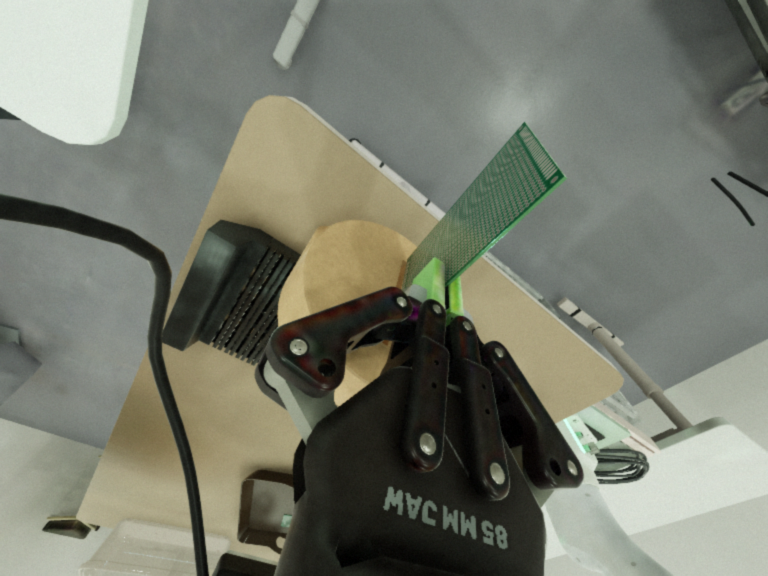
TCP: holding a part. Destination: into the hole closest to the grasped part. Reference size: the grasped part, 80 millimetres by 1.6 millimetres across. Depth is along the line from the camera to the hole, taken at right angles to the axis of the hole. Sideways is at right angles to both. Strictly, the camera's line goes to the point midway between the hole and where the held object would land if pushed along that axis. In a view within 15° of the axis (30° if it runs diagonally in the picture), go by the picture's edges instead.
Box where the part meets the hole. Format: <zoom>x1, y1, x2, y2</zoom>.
<zoom>330, 120, 640, 430</zoom>
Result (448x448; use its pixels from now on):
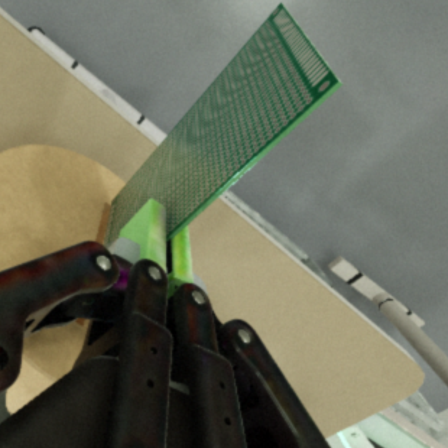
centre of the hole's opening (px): (95, 256)
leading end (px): (103, 247)
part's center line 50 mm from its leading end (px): (166, 182)
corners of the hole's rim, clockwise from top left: (105, 201), (111, 206), (83, 326), (75, 321)
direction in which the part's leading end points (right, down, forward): [-0.49, 0.57, 0.65]
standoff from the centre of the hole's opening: 5.3 mm
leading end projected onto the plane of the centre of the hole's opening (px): (97, 252)
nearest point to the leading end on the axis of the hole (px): (102, 251)

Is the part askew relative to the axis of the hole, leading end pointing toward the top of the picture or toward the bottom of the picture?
down

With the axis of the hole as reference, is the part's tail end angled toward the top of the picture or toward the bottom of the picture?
up

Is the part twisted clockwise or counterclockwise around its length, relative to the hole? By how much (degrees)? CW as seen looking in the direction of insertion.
clockwise, 1 degree

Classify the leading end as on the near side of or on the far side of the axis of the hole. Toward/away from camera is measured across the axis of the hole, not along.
far side

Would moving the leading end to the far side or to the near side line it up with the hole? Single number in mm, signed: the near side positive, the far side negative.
2.7
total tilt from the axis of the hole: 8 degrees
